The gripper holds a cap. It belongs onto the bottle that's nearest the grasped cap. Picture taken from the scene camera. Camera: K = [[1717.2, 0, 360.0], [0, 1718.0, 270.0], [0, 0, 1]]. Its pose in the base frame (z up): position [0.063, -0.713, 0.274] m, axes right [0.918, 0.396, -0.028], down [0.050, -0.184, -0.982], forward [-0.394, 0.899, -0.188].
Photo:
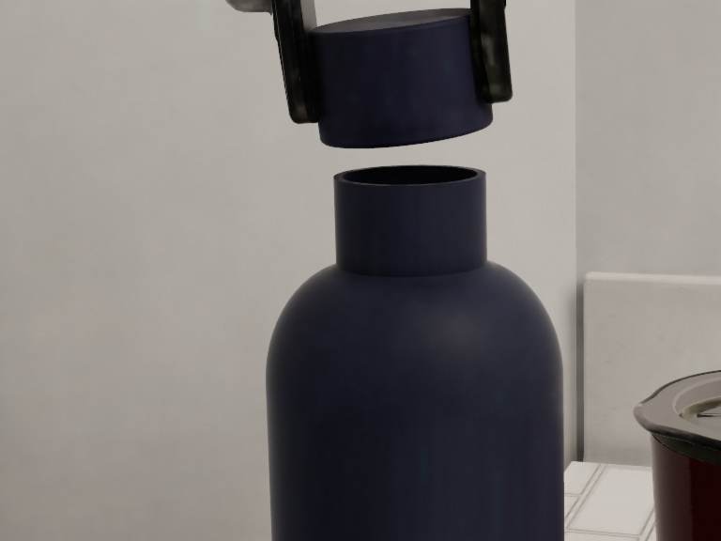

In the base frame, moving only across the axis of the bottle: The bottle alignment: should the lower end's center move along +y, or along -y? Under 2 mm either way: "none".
-y

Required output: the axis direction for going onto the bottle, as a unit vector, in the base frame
[0.00, 0.00, -1.00]

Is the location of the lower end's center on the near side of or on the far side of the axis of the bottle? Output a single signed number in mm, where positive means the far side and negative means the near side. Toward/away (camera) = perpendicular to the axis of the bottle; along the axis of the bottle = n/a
10.3

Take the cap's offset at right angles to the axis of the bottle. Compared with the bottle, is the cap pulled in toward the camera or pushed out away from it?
Pushed out

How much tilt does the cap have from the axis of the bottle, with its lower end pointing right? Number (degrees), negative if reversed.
5

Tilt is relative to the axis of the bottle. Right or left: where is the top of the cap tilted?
left

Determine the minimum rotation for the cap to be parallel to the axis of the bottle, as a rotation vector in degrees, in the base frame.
[-4, 4, 0]

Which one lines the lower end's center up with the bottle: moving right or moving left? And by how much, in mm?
Right, 0.4 mm

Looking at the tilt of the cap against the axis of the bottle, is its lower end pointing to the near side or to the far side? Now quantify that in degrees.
Far side, 2 deg
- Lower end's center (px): [406, 132]
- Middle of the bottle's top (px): [409, 174]
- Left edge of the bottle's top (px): [332, 176]
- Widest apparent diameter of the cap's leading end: 174 px
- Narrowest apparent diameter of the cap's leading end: 26 px
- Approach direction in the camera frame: [0.03, 0.98, 0.19]
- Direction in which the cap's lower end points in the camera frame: [0.12, 0.97, 0.22]
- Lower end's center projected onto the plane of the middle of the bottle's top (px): [407, 169]
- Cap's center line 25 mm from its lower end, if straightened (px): [404, 29]
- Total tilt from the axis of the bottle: 6 deg
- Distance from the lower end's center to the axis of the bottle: 10.3 mm
